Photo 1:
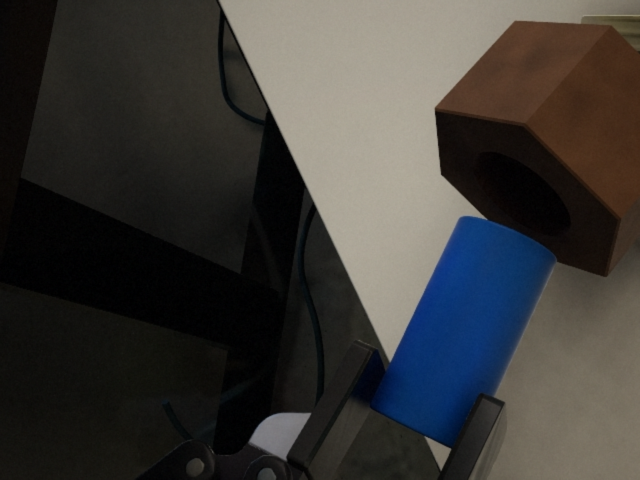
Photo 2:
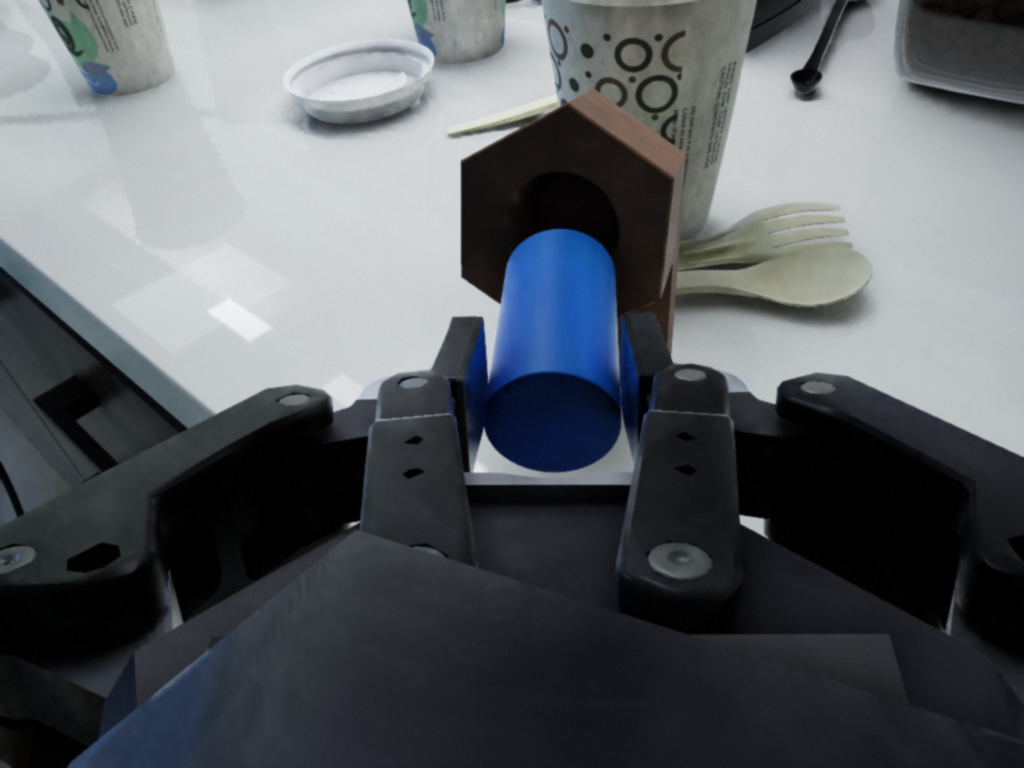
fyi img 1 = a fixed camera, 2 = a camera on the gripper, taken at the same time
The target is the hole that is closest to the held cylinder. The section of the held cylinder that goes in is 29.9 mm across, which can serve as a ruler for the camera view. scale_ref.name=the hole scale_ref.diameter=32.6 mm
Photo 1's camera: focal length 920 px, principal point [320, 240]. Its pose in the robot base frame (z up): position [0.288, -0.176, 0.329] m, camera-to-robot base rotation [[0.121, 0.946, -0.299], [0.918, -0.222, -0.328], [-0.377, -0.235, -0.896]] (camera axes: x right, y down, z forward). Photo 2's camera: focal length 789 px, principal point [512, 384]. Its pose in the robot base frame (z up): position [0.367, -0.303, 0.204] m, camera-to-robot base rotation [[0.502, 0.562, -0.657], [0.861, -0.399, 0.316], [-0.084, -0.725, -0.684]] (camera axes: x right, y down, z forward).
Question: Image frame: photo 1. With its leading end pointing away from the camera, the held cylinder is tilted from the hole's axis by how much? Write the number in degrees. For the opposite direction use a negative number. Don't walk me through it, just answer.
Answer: -10
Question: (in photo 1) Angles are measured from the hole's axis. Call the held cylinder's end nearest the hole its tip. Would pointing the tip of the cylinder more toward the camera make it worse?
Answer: Yes
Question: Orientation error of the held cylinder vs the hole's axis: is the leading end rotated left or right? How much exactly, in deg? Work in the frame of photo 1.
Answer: Left, 15 degrees
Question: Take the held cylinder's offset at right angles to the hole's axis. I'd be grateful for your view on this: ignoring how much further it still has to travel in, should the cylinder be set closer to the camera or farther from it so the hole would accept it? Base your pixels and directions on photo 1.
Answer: closer
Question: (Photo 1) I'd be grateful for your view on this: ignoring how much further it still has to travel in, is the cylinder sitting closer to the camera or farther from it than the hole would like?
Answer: farther
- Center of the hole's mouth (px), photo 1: [520, 194]
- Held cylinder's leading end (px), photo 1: [507, 239]
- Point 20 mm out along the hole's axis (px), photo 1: [476, 246]
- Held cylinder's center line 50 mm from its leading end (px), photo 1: [433, 400]
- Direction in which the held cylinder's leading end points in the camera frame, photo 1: [0.44, -0.89, 0.12]
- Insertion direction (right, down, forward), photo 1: [0.65, -0.71, 0.25]
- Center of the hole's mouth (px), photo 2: [560, 231]
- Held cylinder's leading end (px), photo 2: [560, 276]
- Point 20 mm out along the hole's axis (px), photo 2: [543, 251]
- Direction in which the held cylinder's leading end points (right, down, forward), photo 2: [0.07, -0.64, 0.76]
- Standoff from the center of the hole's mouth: 9 mm
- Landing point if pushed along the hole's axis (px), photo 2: [567, 267]
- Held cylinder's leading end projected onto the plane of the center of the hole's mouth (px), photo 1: [526, 216]
